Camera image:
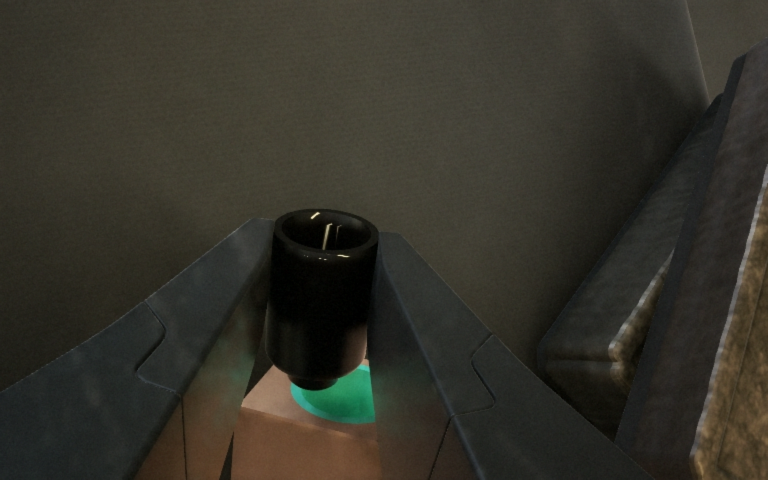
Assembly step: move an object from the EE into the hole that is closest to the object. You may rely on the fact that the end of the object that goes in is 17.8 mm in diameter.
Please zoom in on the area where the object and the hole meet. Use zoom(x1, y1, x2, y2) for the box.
zoom(70, 90, 460, 480)
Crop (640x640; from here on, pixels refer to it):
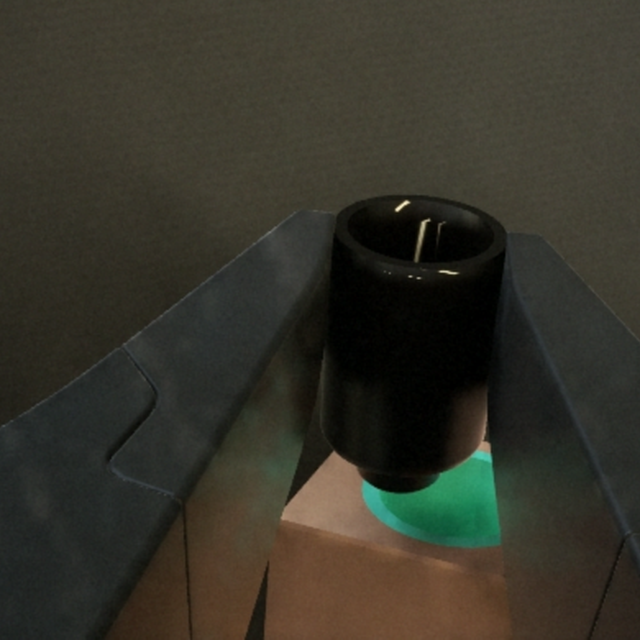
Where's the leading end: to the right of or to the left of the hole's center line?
Left
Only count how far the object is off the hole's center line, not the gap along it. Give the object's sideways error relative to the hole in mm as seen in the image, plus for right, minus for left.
-6.8 mm
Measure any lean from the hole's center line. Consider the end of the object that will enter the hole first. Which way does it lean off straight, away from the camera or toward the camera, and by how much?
Away from the camera, 6.2°
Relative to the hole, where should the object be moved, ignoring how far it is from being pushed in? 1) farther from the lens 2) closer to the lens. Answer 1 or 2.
1
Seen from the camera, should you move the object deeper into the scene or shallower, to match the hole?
Deeper
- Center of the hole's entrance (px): (456, 493)
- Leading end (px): (399, 469)
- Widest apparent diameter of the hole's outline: 155 px
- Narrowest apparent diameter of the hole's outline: 81 px
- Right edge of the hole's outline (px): (533, 501)
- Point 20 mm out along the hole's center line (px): (475, 339)
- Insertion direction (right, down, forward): [-0.12, 0.94, 0.32]
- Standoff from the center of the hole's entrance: 6.7 mm
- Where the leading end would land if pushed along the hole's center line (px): (393, 522)
